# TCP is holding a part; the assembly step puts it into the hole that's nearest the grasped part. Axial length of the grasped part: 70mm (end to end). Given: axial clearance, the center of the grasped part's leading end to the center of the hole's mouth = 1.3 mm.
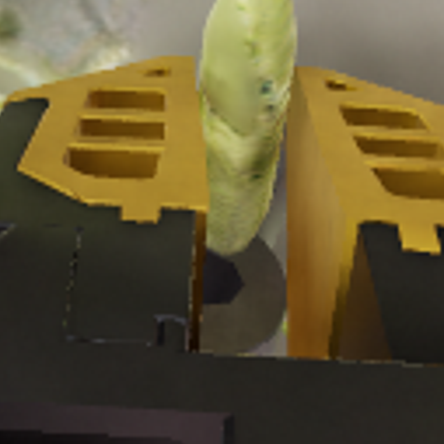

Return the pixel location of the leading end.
(222, 250)
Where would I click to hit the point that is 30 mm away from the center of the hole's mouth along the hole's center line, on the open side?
(231, 147)
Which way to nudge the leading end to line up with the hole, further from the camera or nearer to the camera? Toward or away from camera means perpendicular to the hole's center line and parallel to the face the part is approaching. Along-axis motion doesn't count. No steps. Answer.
Nearer
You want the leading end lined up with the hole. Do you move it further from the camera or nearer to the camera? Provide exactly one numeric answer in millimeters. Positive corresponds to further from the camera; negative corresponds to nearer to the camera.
-6
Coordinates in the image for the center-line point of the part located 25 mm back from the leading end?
(234, 163)
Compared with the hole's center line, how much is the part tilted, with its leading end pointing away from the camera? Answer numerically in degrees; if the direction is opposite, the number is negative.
11
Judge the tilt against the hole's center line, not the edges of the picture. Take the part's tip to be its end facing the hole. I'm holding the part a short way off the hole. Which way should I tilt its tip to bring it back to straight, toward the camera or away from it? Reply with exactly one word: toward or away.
toward
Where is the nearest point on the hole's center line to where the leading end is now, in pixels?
(203, 271)
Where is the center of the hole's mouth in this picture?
(202, 276)
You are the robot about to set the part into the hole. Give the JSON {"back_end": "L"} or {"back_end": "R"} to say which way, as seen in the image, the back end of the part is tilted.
{"back_end": "L"}
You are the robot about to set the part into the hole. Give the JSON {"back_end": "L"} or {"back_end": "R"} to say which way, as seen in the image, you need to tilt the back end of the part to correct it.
{"back_end": "R"}
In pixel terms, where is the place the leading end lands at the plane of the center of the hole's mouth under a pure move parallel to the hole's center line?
(221, 255)
